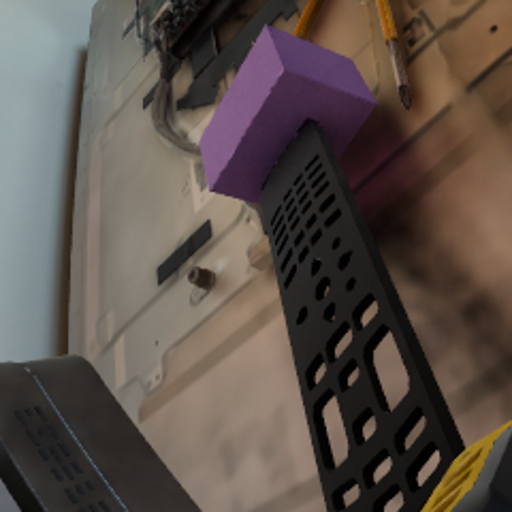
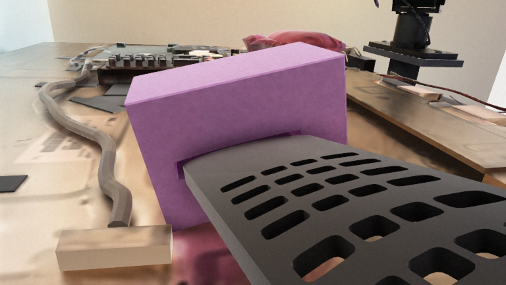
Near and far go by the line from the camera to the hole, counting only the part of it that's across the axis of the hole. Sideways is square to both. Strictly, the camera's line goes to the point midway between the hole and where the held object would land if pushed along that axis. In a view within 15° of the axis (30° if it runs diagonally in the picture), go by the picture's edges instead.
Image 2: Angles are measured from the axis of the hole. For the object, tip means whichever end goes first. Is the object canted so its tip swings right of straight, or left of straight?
Left
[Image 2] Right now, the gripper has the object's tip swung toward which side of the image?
Left
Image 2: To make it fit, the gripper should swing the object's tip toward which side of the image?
Right
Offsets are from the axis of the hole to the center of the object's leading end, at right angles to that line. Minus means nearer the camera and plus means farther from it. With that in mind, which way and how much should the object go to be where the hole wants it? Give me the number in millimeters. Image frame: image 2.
+0.8 mm
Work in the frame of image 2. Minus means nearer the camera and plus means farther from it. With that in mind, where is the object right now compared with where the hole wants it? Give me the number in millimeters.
-0.8 mm
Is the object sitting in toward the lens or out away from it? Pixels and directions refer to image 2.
in
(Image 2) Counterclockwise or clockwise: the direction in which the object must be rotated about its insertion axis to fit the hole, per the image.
counterclockwise
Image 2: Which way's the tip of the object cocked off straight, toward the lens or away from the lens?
Away
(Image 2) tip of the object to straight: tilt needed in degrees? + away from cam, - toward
-8°
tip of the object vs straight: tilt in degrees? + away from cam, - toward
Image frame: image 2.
+8°
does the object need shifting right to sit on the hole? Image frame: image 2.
no
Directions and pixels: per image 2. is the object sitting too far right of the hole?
yes
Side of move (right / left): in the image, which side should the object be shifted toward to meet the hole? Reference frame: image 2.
Left
